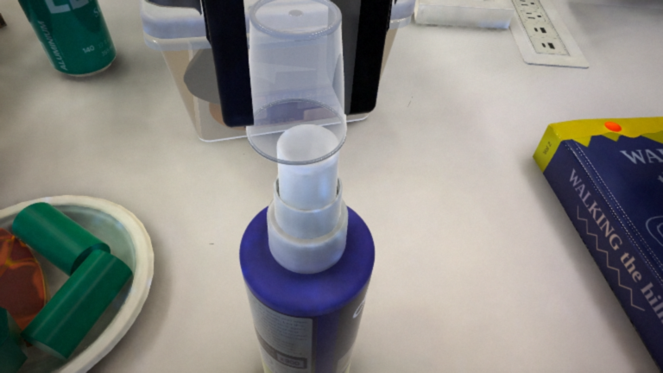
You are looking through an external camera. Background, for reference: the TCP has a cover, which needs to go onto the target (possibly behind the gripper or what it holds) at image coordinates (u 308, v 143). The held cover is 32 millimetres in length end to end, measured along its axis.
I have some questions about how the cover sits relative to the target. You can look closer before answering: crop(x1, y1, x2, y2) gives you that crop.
crop(140, 0, 450, 310)
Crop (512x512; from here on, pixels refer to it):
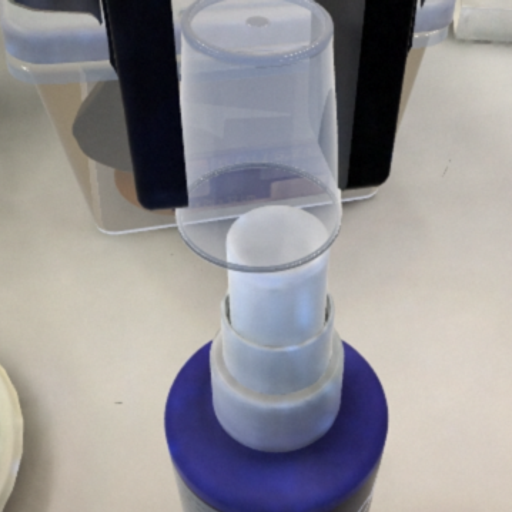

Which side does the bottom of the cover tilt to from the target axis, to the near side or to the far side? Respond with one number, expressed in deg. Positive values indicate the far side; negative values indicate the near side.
-0.4

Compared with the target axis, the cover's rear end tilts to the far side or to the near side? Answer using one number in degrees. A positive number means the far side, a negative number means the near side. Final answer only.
0.4

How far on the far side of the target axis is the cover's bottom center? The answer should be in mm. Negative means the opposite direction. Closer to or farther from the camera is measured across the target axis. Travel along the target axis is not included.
-3

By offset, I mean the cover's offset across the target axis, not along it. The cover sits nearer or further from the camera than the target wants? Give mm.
Nearer, 3 mm.

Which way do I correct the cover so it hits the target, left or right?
right

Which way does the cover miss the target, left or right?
left
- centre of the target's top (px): (278, 237)
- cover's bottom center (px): (259, 215)
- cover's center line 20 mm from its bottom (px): (258, 102)
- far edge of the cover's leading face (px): (259, 165)
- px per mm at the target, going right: 6.0
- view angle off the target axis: 47.0 degrees
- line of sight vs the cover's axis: 49.1 degrees
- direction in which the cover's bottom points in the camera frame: [-0.06, 0.66, 0.75]
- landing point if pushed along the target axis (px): (260, 250)
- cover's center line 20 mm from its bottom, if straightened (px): (257, 103)
